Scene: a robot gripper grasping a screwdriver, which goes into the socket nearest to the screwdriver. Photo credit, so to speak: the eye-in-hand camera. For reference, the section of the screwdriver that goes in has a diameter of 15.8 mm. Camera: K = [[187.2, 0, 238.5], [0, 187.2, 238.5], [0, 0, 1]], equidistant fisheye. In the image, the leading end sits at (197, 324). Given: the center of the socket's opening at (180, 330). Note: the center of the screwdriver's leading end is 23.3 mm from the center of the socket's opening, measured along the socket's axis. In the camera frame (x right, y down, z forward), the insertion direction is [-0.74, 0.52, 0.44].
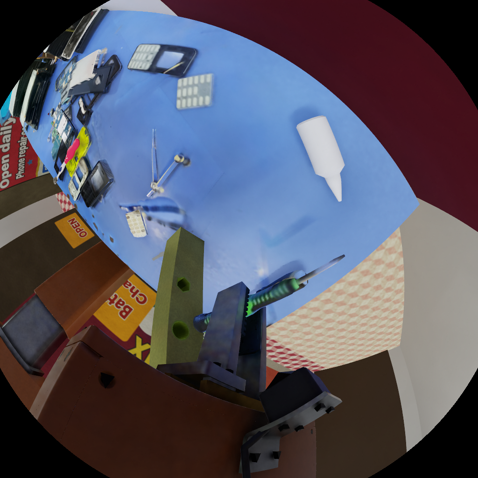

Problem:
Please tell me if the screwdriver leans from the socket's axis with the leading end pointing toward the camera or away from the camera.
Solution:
Toward
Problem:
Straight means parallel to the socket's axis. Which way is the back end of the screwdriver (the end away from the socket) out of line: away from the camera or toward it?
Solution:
Away from the camera
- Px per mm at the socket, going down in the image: 1.0
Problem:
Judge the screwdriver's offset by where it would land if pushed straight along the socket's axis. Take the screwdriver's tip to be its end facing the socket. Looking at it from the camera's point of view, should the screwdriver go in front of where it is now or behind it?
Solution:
front
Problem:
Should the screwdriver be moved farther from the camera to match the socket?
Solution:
No
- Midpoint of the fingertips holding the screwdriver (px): (242, 301)
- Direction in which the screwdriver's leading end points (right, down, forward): [-0.81, 0.50, 0.32]
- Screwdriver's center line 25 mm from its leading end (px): (219, 316)
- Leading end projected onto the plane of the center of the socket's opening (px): (183, 330)
